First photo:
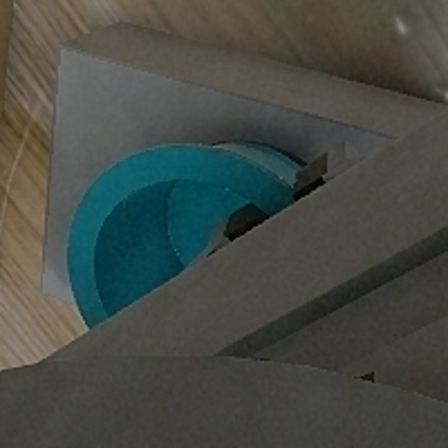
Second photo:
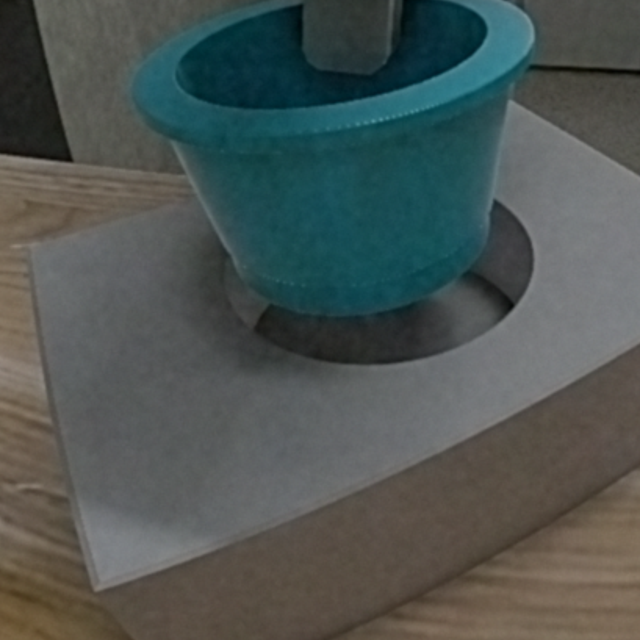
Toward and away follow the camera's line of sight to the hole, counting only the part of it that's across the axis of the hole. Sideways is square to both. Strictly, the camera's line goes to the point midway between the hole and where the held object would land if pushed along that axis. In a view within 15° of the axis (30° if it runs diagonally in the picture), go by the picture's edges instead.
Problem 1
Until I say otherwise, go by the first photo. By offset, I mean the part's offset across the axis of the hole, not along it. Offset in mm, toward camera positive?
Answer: 5 mm
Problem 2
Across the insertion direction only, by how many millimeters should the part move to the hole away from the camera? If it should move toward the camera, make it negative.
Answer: +5 mm
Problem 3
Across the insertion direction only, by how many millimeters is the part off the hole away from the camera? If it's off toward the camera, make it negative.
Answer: -5 mm
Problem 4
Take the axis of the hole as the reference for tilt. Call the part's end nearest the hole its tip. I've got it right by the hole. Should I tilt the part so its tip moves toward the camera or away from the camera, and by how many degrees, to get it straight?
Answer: Tip toward the camera, 2°
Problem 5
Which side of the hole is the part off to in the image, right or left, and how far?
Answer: Left, 3 mm
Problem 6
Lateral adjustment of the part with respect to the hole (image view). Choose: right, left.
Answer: Right
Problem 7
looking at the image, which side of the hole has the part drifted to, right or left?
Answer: left
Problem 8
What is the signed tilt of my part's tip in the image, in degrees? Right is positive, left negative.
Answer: 3°
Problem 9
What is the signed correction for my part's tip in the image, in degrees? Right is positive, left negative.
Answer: -3°
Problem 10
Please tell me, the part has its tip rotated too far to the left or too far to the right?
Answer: Too far to the right.
